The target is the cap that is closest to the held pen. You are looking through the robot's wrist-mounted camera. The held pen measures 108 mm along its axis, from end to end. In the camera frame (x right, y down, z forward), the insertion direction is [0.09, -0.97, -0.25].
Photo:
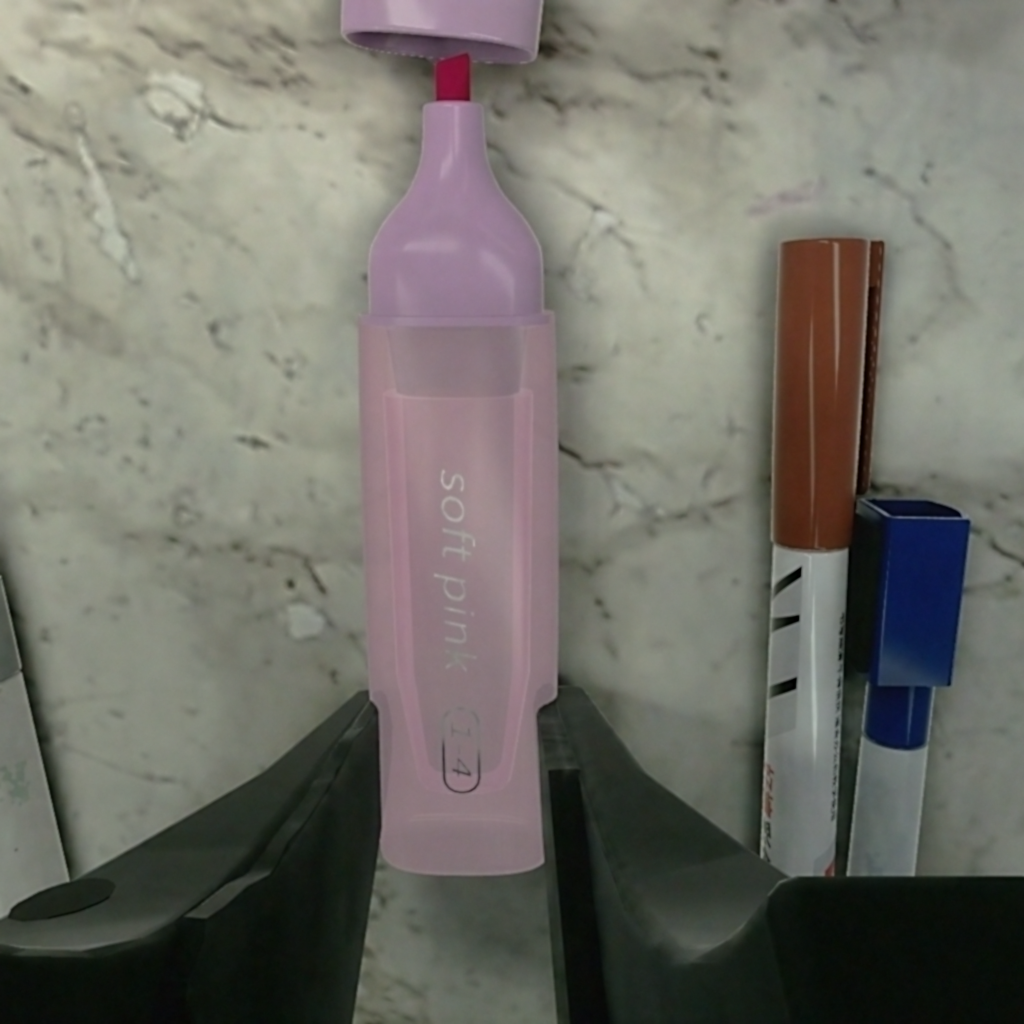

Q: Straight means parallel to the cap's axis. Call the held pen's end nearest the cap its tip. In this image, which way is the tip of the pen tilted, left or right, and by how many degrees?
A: Left, 5 degrees
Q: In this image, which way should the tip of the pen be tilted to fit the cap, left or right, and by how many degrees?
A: Right, 5 degrees
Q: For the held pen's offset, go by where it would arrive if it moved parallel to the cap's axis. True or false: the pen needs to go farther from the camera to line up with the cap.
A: True
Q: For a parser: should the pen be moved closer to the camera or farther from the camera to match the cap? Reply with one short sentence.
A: It should be moved farther from the camera.
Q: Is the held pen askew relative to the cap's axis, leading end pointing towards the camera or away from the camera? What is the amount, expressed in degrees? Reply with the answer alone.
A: towards, 1 deg
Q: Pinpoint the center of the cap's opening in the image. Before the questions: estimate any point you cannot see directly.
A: (440, 47)
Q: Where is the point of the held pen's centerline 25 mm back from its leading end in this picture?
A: (456, 269)
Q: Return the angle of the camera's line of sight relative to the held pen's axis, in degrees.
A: 81 deg
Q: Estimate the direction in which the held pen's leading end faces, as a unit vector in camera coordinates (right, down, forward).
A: [0.00, -0.96, -0.27]
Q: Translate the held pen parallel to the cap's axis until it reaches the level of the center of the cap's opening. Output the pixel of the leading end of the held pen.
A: (453, 42)
